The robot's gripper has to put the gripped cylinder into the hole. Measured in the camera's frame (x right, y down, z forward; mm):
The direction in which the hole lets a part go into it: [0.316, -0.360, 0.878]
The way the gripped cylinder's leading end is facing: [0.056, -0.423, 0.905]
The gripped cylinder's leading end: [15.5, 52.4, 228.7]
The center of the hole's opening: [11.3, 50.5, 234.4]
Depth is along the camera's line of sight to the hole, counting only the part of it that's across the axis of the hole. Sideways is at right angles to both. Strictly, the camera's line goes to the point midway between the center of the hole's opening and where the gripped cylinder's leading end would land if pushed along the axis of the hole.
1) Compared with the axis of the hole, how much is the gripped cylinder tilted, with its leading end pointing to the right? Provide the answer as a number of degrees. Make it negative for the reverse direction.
-15
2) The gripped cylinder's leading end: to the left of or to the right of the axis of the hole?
Right
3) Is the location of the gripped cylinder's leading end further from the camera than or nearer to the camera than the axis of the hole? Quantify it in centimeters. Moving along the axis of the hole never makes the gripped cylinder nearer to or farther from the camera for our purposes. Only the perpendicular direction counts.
Nearer, 0.24 cm
